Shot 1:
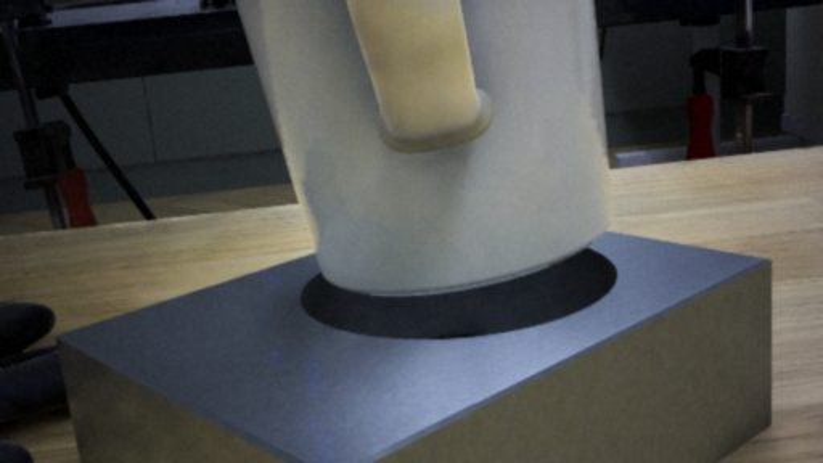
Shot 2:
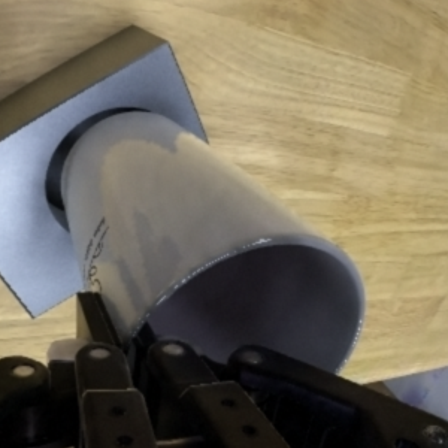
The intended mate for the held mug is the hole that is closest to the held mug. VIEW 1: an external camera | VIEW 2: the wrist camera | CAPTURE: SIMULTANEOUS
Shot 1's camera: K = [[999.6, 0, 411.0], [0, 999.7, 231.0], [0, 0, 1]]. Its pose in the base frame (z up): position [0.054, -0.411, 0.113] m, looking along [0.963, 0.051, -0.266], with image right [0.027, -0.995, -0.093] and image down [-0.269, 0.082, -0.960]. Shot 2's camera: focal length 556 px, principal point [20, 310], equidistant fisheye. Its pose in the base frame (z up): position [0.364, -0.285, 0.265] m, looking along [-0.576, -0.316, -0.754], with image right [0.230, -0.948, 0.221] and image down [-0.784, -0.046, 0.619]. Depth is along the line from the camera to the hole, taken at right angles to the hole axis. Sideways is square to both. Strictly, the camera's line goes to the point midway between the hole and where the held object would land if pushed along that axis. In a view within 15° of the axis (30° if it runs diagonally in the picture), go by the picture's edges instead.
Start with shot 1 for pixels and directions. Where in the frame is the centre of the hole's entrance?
[456, 279]
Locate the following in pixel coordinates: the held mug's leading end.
[466, 245]
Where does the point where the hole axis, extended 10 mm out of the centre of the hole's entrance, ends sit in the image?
[453, 238]
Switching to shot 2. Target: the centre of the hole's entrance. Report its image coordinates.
[118, 178]
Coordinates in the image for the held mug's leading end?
[131, 178]
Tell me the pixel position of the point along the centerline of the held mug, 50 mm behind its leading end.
[166, 230]
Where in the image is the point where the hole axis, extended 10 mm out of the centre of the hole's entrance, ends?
[125, 187]
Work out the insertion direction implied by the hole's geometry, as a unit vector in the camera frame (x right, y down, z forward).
[-0.22, -0.62, 0.75]
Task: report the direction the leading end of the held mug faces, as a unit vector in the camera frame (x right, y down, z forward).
[-0.12, -0.60, 0.79]
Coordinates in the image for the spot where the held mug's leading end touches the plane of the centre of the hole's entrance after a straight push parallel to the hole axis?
[125, 172]
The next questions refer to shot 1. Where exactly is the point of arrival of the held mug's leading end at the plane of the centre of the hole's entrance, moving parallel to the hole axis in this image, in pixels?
[468, 273]
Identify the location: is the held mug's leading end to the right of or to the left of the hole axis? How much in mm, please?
Right, 2.9 mm
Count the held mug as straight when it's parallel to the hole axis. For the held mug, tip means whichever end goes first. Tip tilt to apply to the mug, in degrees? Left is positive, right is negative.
+6°
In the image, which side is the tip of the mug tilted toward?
Right
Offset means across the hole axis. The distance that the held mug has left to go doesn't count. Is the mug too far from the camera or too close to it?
Too far from the camera, by 3.5 mm.
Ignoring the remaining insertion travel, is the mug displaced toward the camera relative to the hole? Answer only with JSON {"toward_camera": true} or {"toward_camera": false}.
{"toward_camera": false}
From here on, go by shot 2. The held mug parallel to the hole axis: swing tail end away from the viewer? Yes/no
Yes
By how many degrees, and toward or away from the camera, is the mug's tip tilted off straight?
6 degrees, away from the camera.
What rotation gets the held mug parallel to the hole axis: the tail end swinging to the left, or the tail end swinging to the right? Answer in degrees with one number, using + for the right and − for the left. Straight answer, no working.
3
